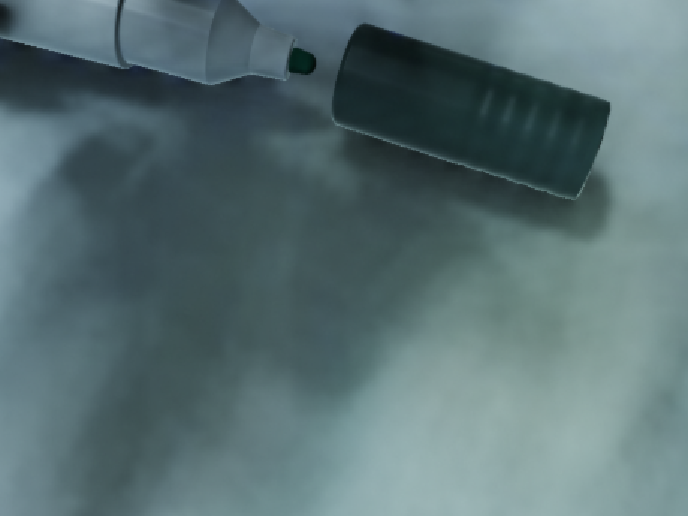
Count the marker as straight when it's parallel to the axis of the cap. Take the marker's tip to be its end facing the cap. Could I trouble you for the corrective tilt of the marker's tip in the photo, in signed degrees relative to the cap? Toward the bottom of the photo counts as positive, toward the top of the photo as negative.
+2°

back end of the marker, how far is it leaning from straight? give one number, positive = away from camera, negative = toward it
-7°

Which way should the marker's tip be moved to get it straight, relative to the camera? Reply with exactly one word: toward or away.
toward

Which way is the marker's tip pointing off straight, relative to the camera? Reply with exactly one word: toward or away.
away

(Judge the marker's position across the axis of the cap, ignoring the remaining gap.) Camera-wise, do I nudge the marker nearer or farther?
farther

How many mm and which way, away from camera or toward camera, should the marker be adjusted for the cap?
2.1 mm away from the camera.

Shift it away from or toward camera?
Away
